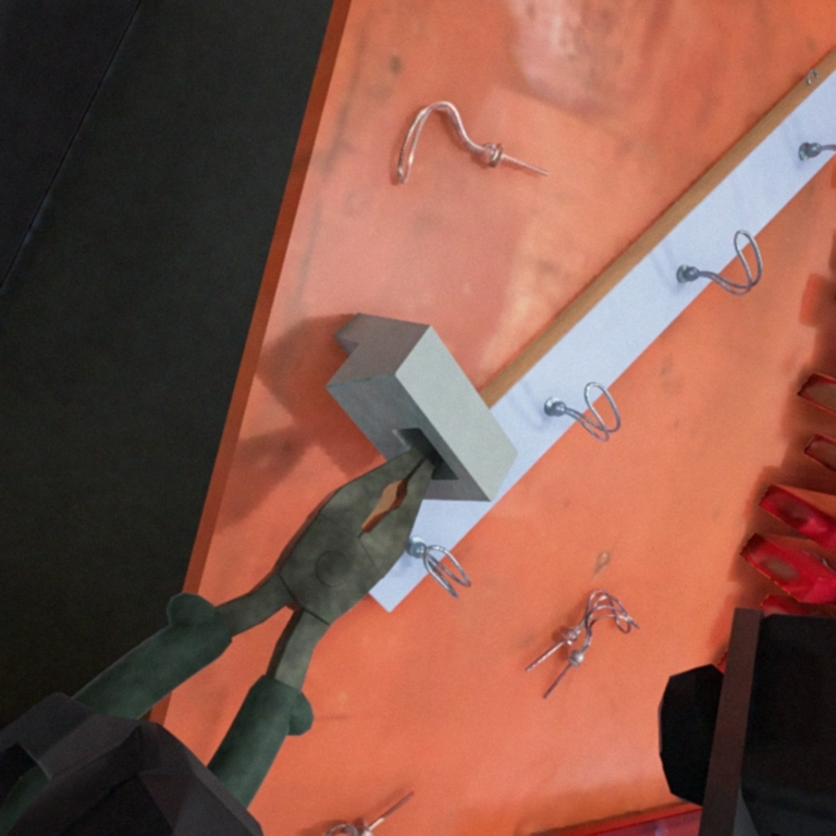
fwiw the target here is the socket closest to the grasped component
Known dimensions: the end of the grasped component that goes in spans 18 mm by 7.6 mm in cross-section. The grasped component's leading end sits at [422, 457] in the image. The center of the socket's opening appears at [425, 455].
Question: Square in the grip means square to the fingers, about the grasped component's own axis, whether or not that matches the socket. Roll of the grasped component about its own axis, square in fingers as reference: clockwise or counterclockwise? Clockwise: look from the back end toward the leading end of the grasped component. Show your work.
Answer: Across its leading end, its midline runs from [412, 446] to [432, 468]
Square in the fingers, that would run from [415, 446] to [429, 469]
So it's rolled about 19° counterclockwise
Answer: Counterclockwise

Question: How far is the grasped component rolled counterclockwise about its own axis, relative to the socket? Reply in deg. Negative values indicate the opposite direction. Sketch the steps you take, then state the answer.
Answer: Across its leading end, its midline runs from [412, 446] to [432, 468]
Matched to the socket, that would run from [414, 446] to [429, 469]
So it's rolled about 19° counterclockwise
Answer: 19

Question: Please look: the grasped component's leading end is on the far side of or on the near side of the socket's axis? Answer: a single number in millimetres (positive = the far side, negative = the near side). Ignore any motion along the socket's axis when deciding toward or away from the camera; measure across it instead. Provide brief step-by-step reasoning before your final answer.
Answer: Leading end at [422, 457], socket at [425, 455]
Gap along the axis ≈ 1.5 mm
Pushed straight in, it lands at [424, 454]
Its miss has a component of 0.2 px to the near side
Scale that way ≈ 1.66 px/mm
Offset = 0.2 / 1.66 = 0.1 mm
Answer: -0.1

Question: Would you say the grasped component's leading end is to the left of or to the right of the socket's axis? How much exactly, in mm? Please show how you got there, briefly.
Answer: Leading end at [422, 457], socket at [425, 455]
Gap along the axis ≈ 1.5 mm
Pushed straight in, it lands at [424, 454]
Its miss has a component of 1.3 px left
Scale that way ≈ 3.38 px/mm
Offset = 1.3 / 3.38 = 0.4 mm
Answer: Left, 0.4 mm
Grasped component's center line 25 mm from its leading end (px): [370, 517]
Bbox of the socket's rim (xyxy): [390, 427, 460, 480]
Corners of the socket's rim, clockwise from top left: [390, 429], [419, 427], [460, 480], [431, 480]
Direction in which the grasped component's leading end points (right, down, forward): [0.57, -0.62, 0.54]
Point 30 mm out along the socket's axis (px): [374, 536]
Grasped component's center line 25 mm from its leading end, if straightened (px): [379, 525]
